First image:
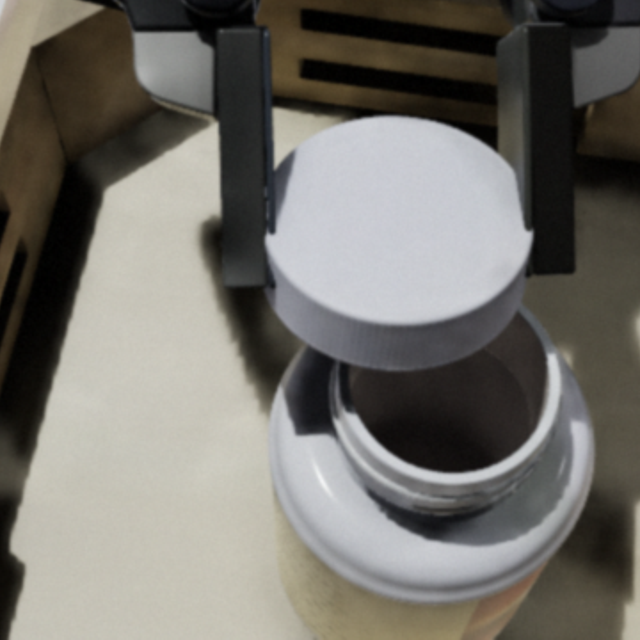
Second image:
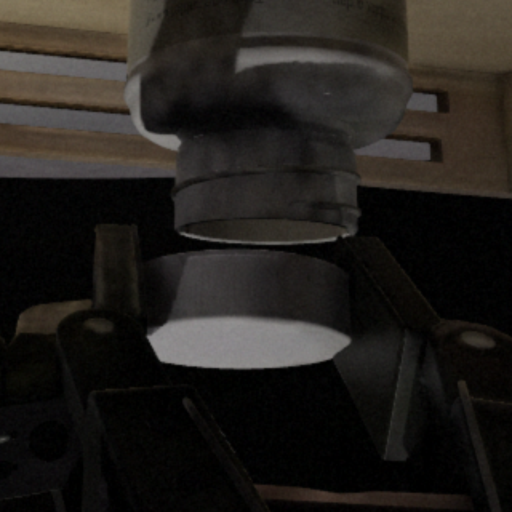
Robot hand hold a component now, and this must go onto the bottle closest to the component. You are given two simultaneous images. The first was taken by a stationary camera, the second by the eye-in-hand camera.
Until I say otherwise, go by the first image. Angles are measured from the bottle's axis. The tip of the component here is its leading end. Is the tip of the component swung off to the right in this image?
Yes.
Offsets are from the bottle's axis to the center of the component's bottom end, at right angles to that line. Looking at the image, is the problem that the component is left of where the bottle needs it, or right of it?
It's left of it.
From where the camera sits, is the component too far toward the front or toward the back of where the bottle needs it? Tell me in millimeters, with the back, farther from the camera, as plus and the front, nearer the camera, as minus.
+11.3 mm
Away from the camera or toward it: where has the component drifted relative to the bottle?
Away from it
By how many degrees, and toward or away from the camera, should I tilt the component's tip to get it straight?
10 degrees, away from the camera.
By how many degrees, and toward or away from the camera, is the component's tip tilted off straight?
10 degrees, toward the camera.
